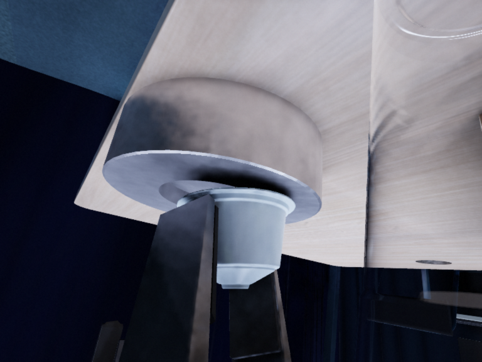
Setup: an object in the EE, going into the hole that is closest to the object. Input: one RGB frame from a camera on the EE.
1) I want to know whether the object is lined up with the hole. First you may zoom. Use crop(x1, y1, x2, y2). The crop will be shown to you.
crop(130, 30, 430, 330)
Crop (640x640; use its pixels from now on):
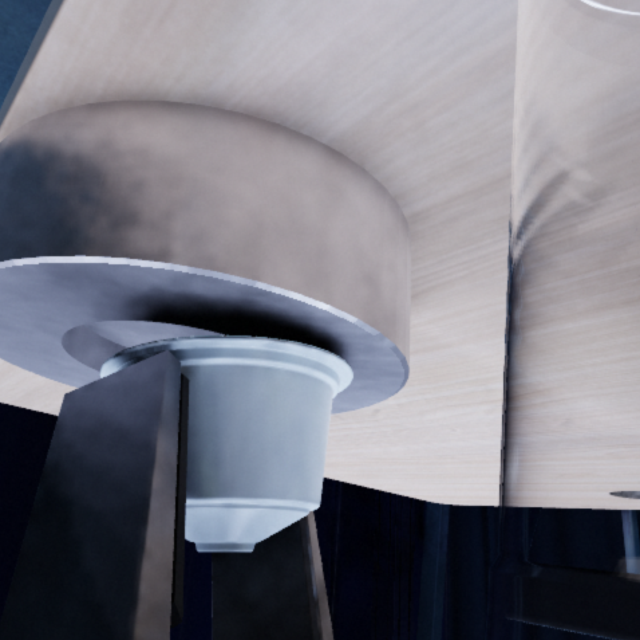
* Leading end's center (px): (227, 373)
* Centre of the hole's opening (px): (178, 365)
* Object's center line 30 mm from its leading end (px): (225, 517)
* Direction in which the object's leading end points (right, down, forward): [0.00, -0.93, 0.37]
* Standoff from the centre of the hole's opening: 6 mm
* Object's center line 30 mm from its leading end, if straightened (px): (207, 516)
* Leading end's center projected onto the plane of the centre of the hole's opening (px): (230, 346)
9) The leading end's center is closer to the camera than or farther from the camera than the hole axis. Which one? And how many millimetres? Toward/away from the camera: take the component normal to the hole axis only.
Closer, 21 mm
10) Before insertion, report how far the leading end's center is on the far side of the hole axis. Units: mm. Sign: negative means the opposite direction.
-21
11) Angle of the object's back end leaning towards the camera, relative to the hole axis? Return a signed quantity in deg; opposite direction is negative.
+1.4
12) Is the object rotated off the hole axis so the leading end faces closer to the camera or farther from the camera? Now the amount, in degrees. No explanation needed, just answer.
Farther, 1.4 degrees
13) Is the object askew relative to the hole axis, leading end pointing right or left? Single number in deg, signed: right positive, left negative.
-6.9
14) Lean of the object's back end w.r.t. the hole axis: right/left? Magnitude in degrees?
Right, 6.9 degrees
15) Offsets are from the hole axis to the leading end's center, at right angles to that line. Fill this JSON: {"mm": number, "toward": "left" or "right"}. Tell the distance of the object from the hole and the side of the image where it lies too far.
{"mm": 12, "toward": "right"}
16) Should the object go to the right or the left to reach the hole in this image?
The left
